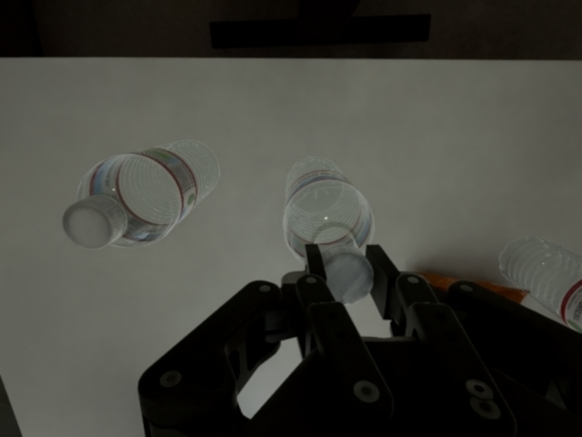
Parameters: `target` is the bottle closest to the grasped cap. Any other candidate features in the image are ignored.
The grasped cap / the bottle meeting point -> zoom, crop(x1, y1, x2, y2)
crop(250, 210, 390, 350)
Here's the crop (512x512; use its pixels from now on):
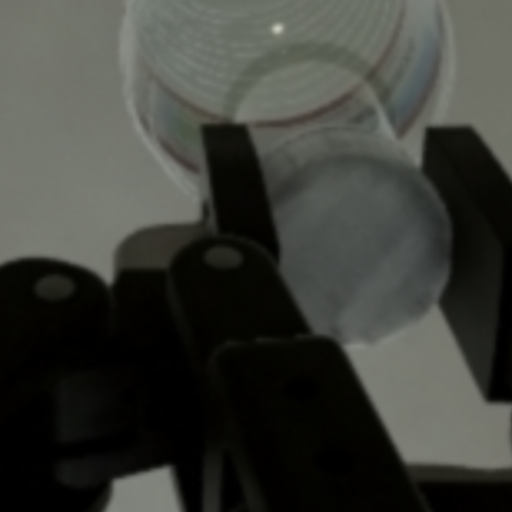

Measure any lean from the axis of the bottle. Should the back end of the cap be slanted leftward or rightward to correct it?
It should be slanted leftward.

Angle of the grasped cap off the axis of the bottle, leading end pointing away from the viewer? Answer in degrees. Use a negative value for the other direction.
8

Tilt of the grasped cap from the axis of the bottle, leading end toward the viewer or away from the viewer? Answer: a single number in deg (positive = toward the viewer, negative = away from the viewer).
-8

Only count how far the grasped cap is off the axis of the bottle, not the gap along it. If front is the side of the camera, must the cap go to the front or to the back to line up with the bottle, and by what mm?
To the front, 3.2 mm.

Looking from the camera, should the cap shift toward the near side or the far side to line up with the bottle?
Near side
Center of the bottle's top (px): (308, 130)
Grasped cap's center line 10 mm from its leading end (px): (346, 242)
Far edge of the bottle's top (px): (333, 207)
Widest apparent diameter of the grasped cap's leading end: 194 px
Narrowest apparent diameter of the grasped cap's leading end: 185 px
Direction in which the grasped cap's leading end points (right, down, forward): [-0.02, -0.17, 0.99]
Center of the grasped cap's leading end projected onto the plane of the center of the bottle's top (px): (311, 147)
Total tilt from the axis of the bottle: 9°
